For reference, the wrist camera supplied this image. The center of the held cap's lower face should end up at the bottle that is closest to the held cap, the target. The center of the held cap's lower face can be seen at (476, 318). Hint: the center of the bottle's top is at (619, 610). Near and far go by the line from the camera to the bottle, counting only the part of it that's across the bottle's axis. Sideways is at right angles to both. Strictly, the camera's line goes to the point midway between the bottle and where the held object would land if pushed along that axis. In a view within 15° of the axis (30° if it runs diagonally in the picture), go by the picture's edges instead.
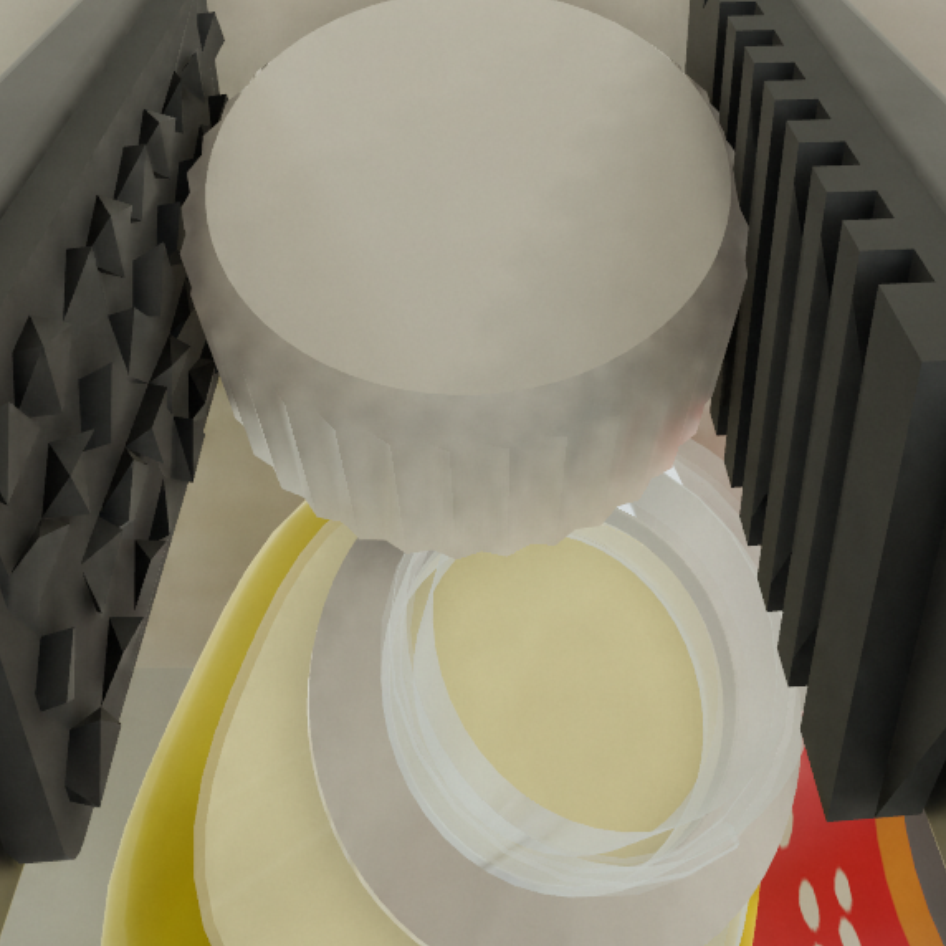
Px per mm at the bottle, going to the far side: 16.7
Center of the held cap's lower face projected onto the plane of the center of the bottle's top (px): (460, 364)
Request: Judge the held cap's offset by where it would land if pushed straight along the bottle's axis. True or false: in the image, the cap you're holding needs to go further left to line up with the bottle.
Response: False
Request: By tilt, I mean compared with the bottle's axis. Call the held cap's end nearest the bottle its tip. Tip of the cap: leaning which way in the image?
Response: Right
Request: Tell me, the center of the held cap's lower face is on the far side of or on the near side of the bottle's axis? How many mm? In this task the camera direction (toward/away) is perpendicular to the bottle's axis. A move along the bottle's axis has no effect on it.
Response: 8.7 mm to the far side
